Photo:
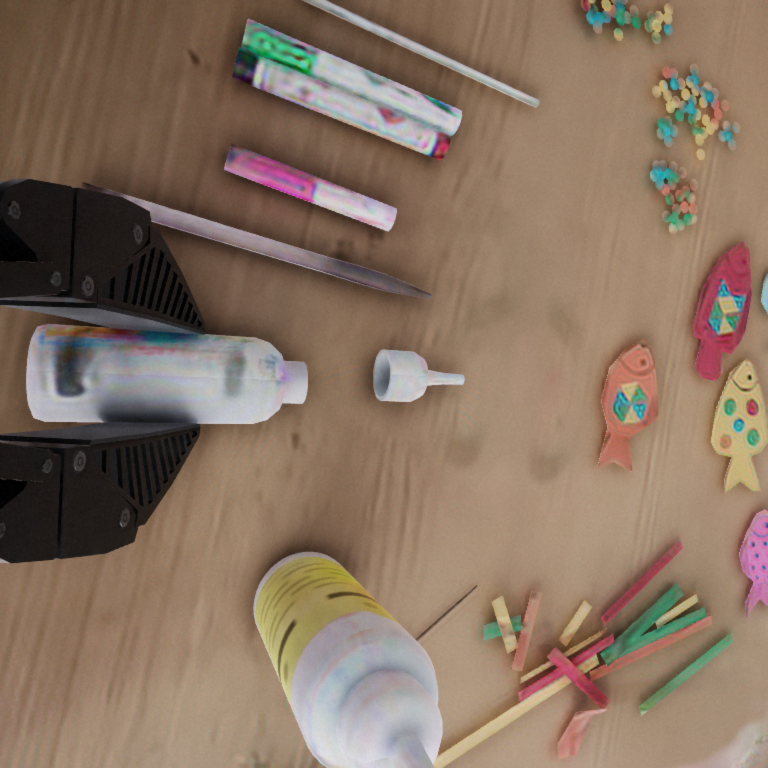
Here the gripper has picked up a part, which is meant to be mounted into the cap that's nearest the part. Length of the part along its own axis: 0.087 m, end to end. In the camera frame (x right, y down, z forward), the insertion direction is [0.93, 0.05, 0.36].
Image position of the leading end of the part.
(302, 382)
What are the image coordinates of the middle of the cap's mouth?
(381, 375)
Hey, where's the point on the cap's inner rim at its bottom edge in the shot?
(380, 397)
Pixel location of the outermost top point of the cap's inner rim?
(383, 353)
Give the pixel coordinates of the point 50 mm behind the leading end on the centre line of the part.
(157, 377)
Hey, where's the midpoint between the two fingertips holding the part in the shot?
(163, 377)
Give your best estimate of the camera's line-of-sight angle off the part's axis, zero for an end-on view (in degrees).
75°
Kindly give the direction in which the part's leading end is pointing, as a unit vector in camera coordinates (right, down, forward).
[0.92, 0.04, 0.38]
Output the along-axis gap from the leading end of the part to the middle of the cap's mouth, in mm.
30.5 mm
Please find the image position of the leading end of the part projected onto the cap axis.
(304, 370)
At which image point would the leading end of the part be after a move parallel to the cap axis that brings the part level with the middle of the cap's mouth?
(379, 386)
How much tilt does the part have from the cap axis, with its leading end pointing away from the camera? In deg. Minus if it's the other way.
1
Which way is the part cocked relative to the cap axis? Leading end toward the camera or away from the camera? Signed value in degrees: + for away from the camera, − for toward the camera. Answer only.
1
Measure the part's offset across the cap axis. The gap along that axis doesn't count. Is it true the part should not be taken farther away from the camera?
Yes
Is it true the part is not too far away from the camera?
No
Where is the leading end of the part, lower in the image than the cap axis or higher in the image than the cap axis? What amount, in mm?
lower, 4.5 mm
